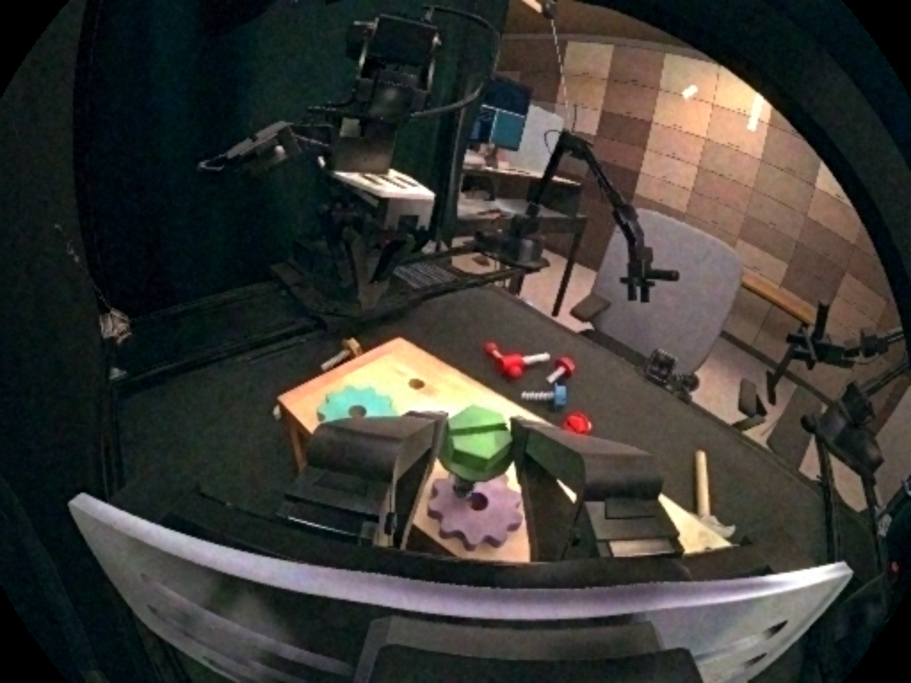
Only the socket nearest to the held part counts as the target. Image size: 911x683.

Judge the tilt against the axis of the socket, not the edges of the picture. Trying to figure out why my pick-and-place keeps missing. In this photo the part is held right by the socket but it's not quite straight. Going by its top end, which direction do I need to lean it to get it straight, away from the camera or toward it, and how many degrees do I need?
Away from the camera, 10°

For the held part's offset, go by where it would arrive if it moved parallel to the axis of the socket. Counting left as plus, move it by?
-9.9 mm

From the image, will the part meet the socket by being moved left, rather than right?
No
